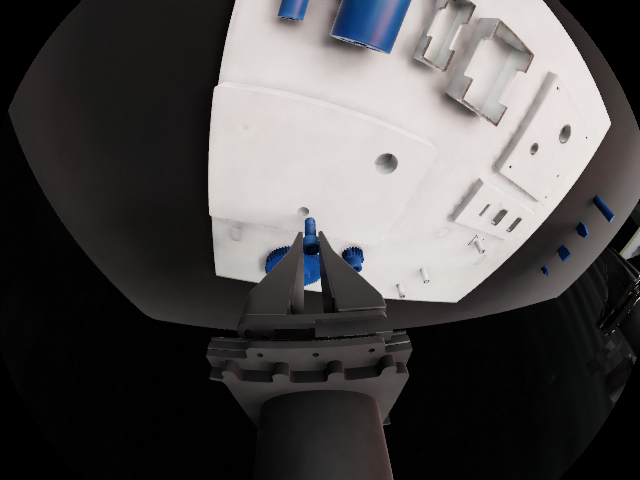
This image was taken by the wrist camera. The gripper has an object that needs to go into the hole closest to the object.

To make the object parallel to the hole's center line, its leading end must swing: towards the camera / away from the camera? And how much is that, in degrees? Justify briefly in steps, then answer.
If it were straight, the object would be seen about 43° from end-on
It's seen about 42° from end-on
Its tail end leans 43 - 42 = 1° towards the camera, so its leading end points away from the camera
Final answer: Towards, 1°
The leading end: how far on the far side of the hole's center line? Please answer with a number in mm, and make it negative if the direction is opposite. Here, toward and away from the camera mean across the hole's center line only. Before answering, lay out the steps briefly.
Leading end at (310, 221), hole at (303, 211)
Gap along the axis ≈ 9.2 mm
Pushed straight in, it lands at (310, 213)
Its miss has a component of 1.4 px away from the camera
Scale that way ≈ 0.98 px/mm
Offset = 1.4 / 0.98 = 1.4 mm
Final answer: 1.4
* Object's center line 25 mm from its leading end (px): (310, 246)
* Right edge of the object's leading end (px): (315, 221)
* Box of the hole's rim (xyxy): [297, 207, 309, 216]
